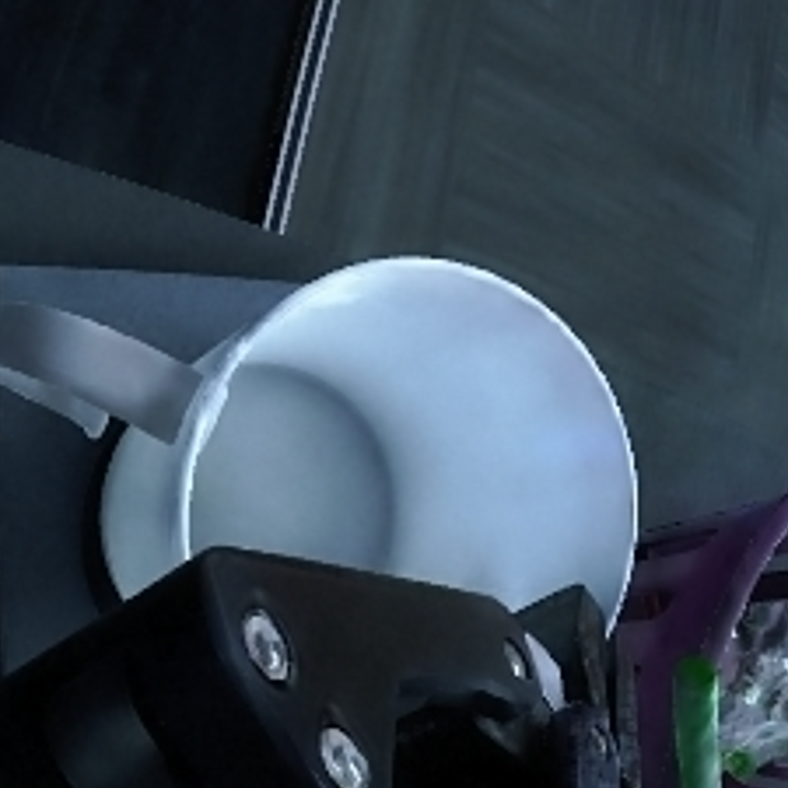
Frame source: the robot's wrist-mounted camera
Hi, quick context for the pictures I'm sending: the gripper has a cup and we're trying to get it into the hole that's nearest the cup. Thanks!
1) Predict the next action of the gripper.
Swing the cup's tail end 2 degrees down in the image and 12 degrees away from the camera, pivoting on its leading end. Shift the cup 3.5 mm down in the image. Then push it straight in.

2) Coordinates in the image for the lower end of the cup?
(248, 514)

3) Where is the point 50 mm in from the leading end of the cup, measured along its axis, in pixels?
(344, 516)

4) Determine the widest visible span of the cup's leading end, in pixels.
305 px

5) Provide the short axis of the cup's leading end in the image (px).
283 px

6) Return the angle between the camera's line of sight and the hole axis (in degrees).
29 degrees

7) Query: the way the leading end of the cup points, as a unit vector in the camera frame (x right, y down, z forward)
[-0.48, -0.10, 0.87]

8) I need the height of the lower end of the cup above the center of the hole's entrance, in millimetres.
9.6 mm

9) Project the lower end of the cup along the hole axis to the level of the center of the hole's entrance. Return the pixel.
(226, 511)

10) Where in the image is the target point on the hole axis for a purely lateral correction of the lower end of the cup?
(245, 531)

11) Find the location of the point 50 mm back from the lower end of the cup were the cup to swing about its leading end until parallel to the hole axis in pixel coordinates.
(393, 537)

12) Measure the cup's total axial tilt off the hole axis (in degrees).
12 degrees
